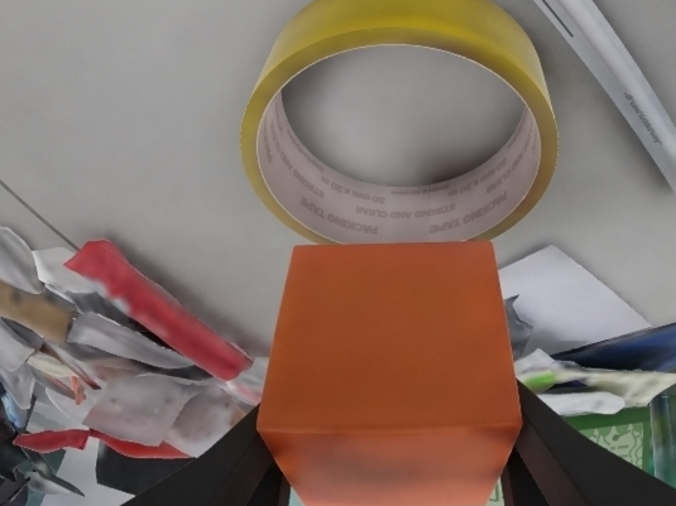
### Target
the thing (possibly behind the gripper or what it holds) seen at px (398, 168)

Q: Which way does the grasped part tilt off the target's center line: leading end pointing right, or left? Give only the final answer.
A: left
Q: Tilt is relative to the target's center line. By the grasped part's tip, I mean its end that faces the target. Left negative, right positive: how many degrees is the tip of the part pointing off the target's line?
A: -3°
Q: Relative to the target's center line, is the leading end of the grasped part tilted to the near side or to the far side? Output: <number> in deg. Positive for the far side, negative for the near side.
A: 9
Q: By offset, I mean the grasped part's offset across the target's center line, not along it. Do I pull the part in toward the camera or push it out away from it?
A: Pull it in toward the camera, 25.0 mm.
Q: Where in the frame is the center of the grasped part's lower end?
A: x=394, y=308
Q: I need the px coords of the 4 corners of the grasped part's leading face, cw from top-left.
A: x=292, y=242, x=493, y=238, x=473, y=356, x=319, y=359
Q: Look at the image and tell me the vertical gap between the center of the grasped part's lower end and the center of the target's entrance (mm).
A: 28.6
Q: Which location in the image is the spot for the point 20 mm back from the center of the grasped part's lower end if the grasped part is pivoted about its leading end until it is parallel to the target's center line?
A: x=390, y=375
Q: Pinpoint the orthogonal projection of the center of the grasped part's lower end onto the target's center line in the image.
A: x=392, y=253
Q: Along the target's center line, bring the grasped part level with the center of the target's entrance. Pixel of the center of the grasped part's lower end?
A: x=399, y=227
